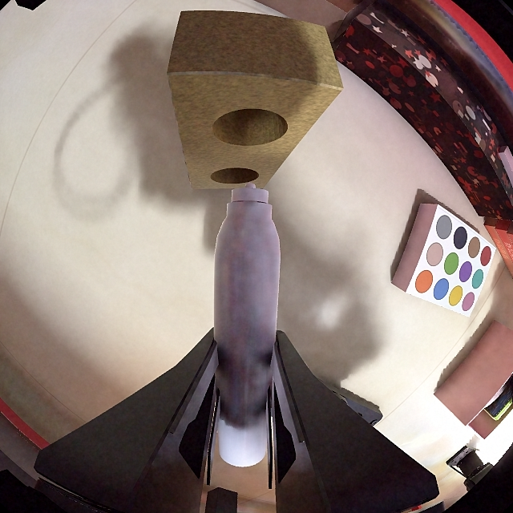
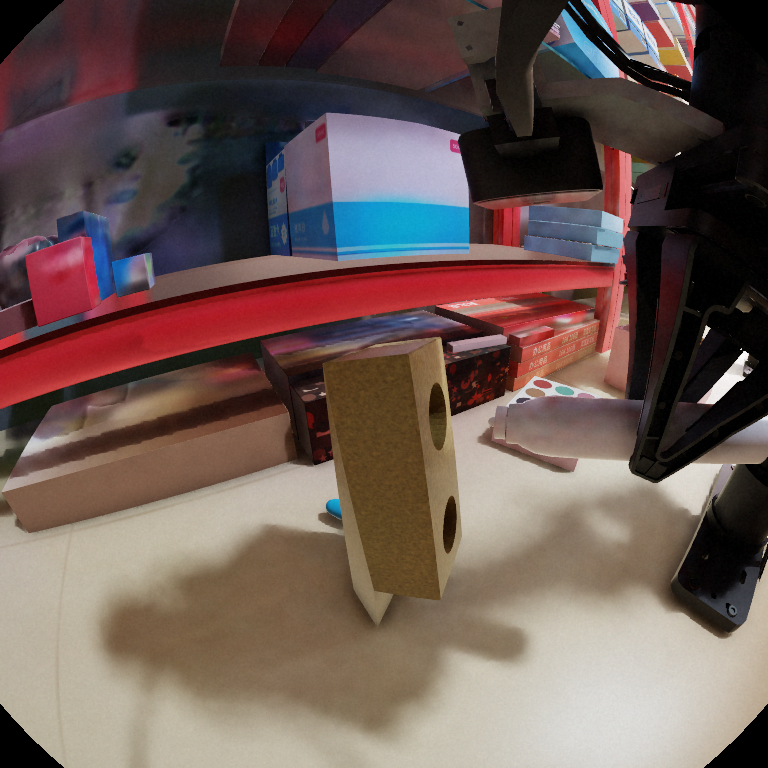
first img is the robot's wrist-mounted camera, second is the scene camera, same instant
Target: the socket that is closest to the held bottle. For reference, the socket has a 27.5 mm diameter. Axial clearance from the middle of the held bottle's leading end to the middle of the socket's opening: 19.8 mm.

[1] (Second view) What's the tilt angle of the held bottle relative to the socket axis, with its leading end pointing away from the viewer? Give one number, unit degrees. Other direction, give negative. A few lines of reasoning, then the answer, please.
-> Leading end at (488, 421)
50 mm back along its center line: (614, 429)
If it were straight, that would be at (613, 413)
The difference has a component of 0.8 px toward the viewer
At about 0.62 px/mm, that's 0.8 / 0.62 = 1.3 mm
Its back end leans asin(1.3 / 50) = 1° that way, so its leading end points away from the viewer
So: 1
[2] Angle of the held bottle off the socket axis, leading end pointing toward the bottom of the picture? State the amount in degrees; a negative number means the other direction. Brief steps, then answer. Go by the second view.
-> Leading end at (488, 421)
50 mm back along its center line: (614, 429)
If it were straight, that would be at (613, 413)
The difference has a component of 16.3 px toward the bottom of the picture
At about 2.67 px/mm, that's 16.3 / 2.67 = 6.1 mm
Its back end leans asin(6.1 / 50) = 7° that way, so its leading end points toward the top of the picture
So: -7
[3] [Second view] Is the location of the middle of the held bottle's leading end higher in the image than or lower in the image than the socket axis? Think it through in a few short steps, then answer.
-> Leading end at (488, 421), socket at (438, 416)
Gap along the axis ≈ 19.8 mm
Pushed straight in, it lands at (439, 423)
Its miss has a component of 7.1 px toward the bottom of the picture
Scale that way ≈ 2.48 px/mm
Offset = 7.1 / 2.48 = 2.9 mm
So: lower
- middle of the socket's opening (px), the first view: (249, 129)
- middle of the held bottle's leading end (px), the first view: (250, 182)
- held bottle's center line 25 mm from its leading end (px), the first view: (247, 253)
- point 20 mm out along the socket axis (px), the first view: (252, 180)
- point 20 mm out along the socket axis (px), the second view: (488, 414)
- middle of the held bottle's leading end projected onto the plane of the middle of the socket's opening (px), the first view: (248, 133)
